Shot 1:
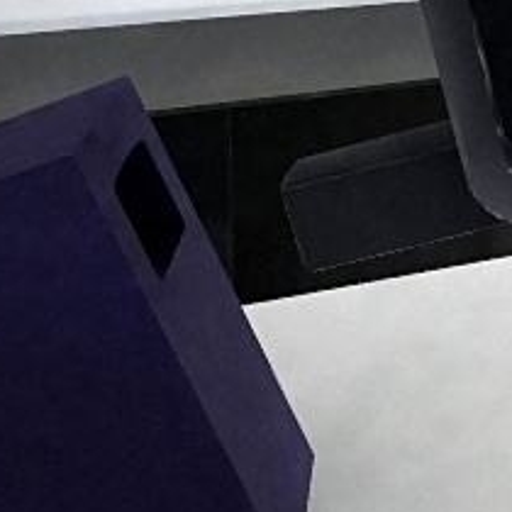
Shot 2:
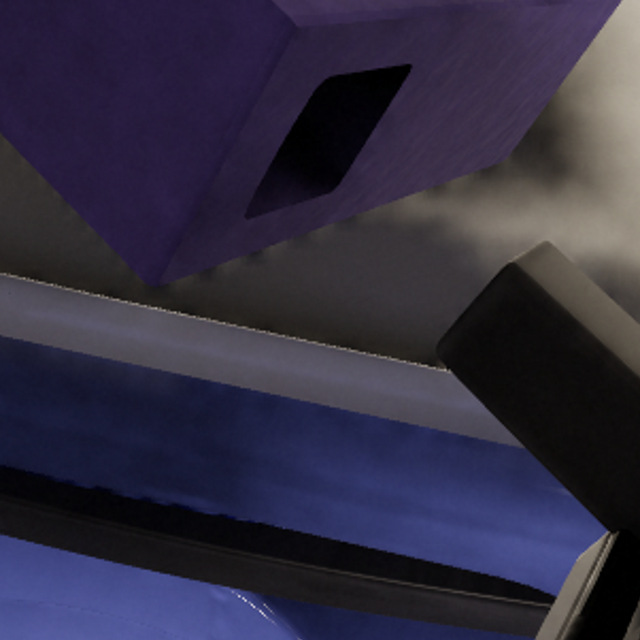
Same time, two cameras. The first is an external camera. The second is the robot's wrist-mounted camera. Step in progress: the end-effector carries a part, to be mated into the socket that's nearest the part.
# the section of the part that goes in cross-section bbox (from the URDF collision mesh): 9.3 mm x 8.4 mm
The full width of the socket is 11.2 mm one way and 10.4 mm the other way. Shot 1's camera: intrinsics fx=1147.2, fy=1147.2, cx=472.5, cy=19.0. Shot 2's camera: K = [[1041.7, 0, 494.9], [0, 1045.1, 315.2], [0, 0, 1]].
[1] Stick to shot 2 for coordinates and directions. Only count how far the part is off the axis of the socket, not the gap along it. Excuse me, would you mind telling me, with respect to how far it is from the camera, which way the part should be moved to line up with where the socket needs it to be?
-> Nearer the camera
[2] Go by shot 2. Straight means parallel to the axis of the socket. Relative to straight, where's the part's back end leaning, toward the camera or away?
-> It's leaning away from the camera.
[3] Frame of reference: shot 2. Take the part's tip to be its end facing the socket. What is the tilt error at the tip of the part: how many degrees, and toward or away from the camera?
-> 5° toward the camera
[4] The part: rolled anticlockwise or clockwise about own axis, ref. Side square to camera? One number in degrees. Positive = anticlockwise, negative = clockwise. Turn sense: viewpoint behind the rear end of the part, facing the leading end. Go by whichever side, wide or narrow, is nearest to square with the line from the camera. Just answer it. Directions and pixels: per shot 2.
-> 23
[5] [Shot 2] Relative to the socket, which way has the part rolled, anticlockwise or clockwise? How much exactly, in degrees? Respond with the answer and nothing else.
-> 8 deg clockwise
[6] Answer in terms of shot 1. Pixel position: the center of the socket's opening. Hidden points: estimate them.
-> (150, 206)
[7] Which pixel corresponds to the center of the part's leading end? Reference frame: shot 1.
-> (299, 215)
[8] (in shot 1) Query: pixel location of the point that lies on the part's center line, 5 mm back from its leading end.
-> (353, 200)
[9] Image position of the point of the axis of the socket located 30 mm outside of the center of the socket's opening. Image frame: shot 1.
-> (458, 94)
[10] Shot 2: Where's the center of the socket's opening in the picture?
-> (328, 141)
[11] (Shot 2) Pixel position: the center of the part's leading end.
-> (487, 292)
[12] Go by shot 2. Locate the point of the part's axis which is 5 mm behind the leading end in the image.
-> (543, 345)
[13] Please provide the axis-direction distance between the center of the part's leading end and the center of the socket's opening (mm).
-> 13.0
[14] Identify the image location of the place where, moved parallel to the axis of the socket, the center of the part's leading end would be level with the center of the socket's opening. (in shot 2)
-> (351, 160)
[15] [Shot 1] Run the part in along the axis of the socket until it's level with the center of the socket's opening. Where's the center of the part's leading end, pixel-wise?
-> (166, 262)
